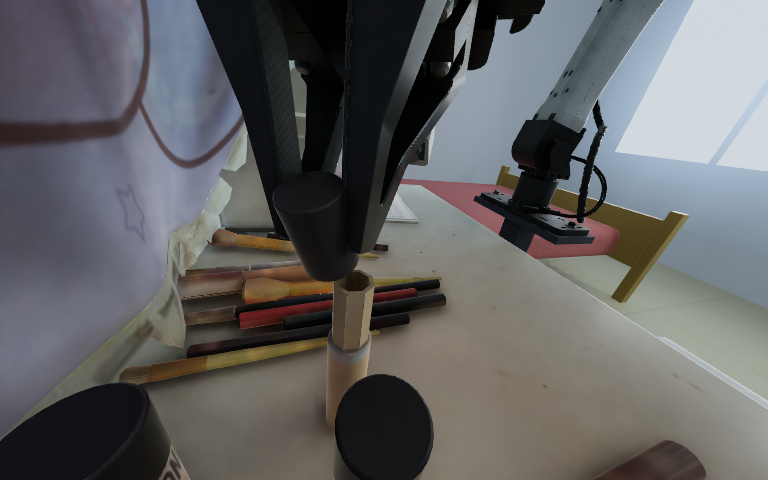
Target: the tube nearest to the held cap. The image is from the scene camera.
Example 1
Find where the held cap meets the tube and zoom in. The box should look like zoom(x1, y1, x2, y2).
zoom(240, 120, 430, 310)
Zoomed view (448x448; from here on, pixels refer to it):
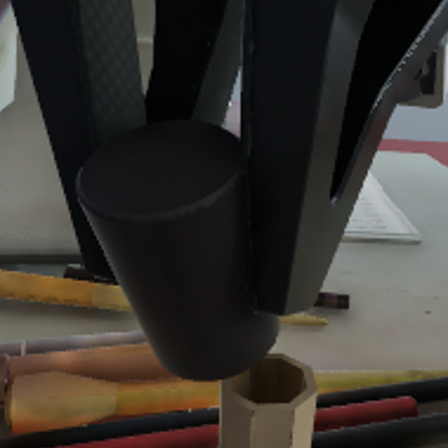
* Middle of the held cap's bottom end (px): [217, 330]
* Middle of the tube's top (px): [269, 379]
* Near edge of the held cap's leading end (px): [217, 383]
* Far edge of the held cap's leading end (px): [217, 283]
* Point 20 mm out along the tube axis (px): [279, 252]
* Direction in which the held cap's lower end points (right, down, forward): [0.04, 0.68, 0.73]
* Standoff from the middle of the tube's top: 4.8 mm
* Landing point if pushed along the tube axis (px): [216, 357]
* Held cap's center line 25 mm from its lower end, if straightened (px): [222, 160]
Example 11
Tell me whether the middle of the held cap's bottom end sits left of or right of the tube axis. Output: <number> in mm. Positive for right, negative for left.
-7.8
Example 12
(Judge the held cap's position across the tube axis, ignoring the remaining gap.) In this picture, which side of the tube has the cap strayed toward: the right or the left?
It has strayed toward the left.
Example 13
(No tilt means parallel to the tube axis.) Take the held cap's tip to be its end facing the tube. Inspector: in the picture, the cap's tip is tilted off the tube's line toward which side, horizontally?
Right
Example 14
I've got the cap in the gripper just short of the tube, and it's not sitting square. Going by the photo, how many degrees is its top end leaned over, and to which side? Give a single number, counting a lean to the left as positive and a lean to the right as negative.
11°
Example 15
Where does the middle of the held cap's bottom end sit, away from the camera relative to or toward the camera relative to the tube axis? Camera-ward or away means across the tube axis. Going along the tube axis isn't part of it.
Away
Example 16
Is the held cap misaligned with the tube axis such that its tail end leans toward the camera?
Yes
